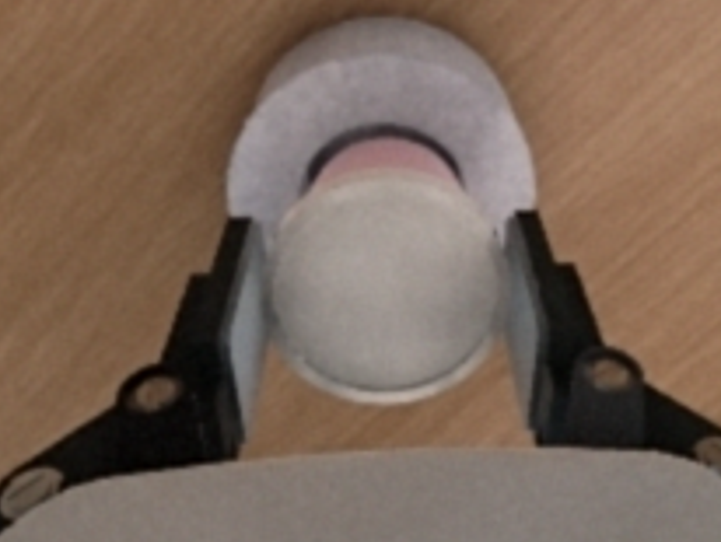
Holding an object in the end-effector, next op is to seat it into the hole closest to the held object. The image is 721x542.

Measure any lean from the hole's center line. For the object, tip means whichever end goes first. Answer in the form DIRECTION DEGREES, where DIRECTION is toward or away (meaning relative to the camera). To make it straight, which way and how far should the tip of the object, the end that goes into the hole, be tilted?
toward 7
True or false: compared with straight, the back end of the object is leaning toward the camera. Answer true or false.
true
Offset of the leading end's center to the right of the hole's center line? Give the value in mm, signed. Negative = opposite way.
1.0
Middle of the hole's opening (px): [383, 200]
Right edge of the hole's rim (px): [466, 200]
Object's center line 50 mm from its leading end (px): [386, 297]
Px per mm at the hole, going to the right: 3.4
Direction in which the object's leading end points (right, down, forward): [-0.06, -0.29, 0.95]
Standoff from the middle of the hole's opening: 6.2 mm
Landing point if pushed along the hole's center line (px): [386, 200]
